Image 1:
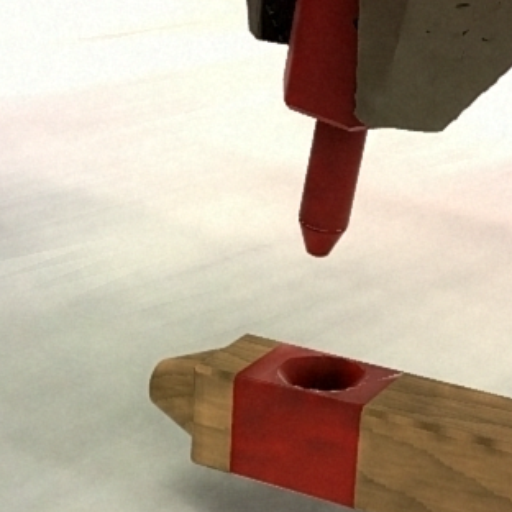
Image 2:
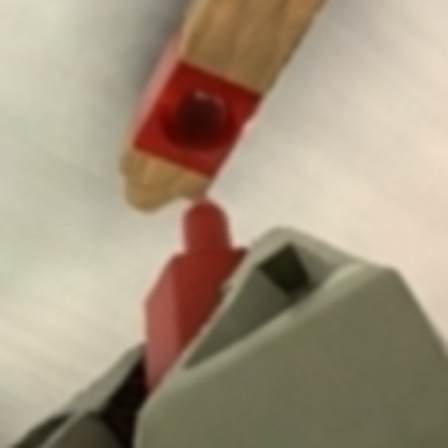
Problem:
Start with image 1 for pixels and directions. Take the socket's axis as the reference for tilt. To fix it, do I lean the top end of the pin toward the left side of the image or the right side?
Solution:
Left side
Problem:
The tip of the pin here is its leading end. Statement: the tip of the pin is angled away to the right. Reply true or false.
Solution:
false
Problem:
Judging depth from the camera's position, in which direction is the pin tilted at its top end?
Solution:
Toward the camera's position
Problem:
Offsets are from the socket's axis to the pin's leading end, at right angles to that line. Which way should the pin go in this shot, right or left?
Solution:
It should go right.
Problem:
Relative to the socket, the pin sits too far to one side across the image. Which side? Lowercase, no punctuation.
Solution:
left
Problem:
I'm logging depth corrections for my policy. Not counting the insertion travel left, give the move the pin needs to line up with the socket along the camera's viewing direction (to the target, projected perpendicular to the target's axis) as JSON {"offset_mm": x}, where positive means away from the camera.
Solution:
{"offset_mm": 2.0}
